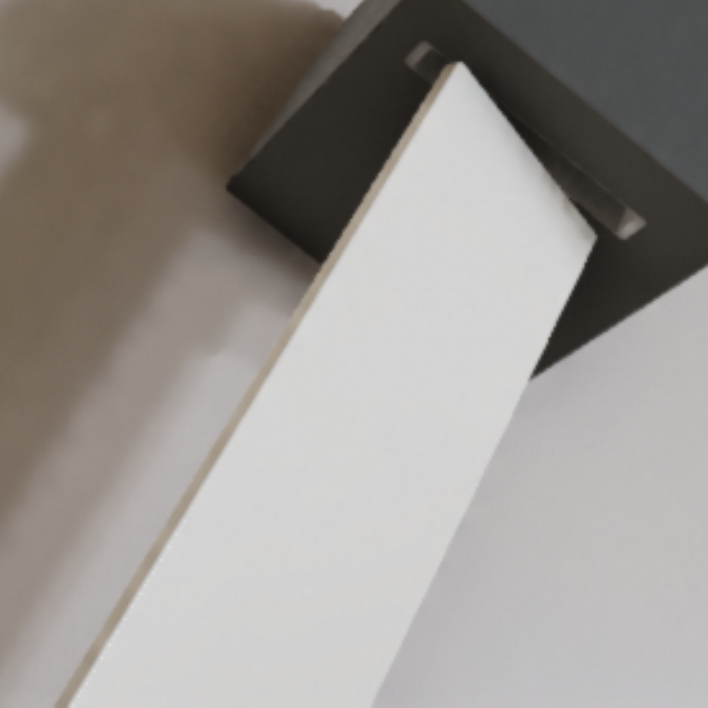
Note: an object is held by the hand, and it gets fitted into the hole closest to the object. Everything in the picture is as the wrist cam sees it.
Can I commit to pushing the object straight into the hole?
Not yet. Turn the object 19.4° counterclockwise, as seen from its tail end. Then push it straight in.
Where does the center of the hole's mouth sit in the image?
(525, 142)
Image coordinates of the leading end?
(525, 150)
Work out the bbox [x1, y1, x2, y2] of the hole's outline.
[412, 47, 638, 233]
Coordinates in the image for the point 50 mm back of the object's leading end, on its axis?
(393, 393)
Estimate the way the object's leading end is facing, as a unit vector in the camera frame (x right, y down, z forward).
[0.42, -0.68, 0.61]
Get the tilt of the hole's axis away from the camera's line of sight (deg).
46.7°
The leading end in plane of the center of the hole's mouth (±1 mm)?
yes
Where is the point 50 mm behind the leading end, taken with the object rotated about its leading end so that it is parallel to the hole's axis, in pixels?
(392, 386)
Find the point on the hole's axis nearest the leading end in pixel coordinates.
(523, 145)
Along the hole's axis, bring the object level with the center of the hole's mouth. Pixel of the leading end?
(527, 146)
